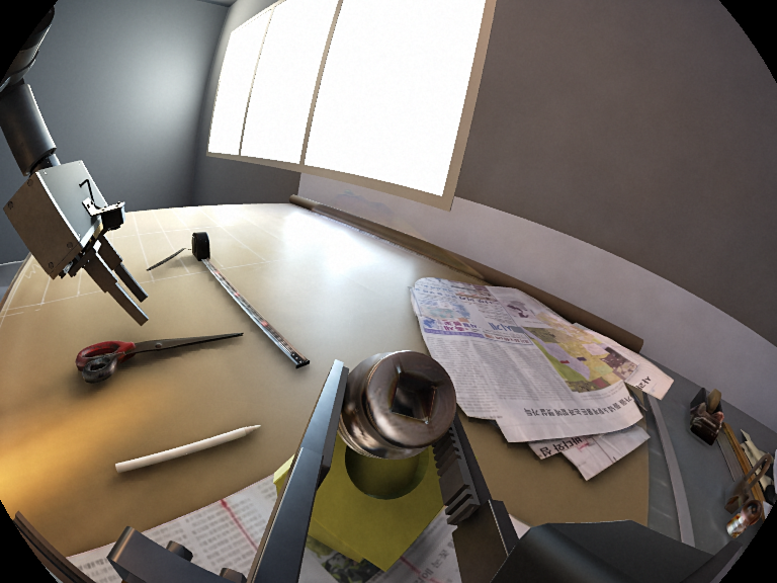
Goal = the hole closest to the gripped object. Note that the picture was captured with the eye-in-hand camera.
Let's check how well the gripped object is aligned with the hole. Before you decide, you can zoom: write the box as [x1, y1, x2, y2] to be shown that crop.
[230, 280, 490, 540]
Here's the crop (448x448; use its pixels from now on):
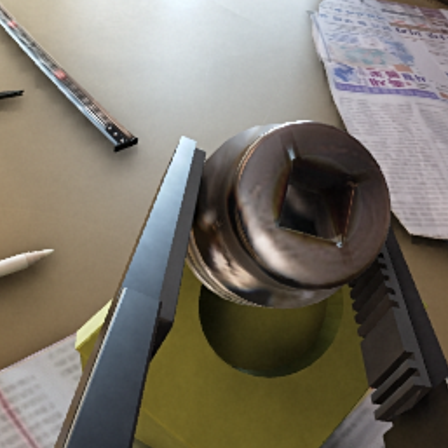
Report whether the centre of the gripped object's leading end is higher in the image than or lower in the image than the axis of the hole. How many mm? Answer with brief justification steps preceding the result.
Leading end at (257, 224), hole at (274, 305)
Gap along the axis ≈ 18.8 mm
Pushed straight in, it lands at (237, 229)
Its miss has a component of 75.6 px up in the image
Scale that way ≈ 3.31 px/mm
Offset = 75.6 / 3.31 = 22.8 mm
So: 22.8 mm higher
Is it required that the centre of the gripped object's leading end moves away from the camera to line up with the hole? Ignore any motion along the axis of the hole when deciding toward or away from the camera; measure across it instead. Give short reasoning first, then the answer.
Leading end at (257, 224), hole at (274, 305)
Gap along the axis ≈ 18.8 mm
Pushed straight in, it lands at (237, 229)
Its miss has a component of 37.8 px towards the camera
Scale that way ≈ 3.27 px/mm
Offset = 37.8 / 3.27 = 11.6 mm
So: yes
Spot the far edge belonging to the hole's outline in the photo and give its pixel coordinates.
(343, 302)
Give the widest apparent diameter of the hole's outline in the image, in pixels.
147
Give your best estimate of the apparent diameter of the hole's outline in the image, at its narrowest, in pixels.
143
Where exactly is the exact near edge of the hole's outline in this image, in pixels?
(198, 304)
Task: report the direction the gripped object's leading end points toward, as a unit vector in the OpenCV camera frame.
[-0.34, 0.46, 0.82]
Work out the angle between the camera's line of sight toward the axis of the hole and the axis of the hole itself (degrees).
20
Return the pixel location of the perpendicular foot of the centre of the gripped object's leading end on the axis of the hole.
(298, 310)
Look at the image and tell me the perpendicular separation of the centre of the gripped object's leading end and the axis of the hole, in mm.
25.6
